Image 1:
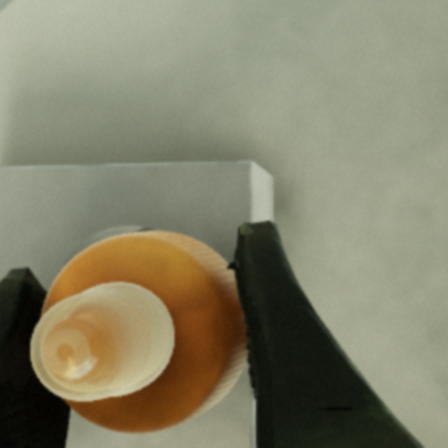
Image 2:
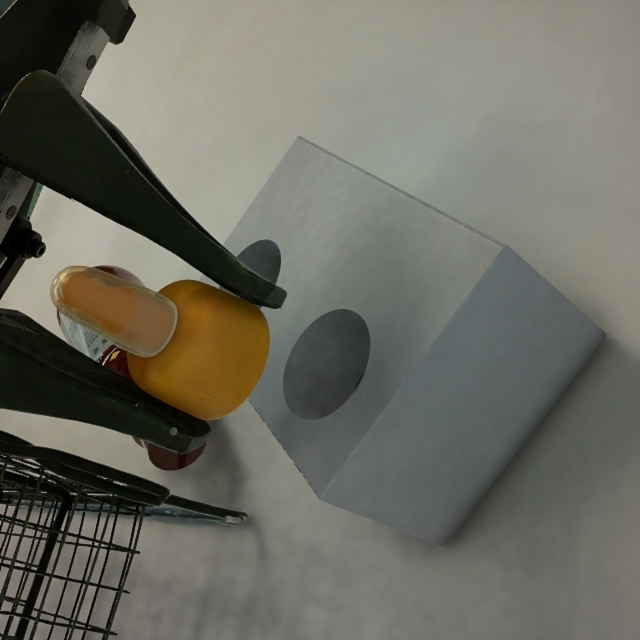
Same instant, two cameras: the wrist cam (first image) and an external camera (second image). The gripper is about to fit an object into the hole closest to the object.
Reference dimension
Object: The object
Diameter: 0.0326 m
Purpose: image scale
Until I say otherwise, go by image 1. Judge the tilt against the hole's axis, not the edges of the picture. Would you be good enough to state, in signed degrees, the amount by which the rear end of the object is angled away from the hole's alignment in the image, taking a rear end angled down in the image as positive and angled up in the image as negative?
-5°
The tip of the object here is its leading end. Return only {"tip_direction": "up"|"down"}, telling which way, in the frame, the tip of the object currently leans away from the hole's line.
{"tip_direction": "down"}
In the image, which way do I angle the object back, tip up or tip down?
Tip up
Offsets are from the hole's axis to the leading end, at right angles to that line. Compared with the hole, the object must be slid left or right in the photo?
Left
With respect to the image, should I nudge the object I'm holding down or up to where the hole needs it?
up
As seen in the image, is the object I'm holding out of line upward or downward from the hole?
downward
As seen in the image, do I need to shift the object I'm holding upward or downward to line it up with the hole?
upward
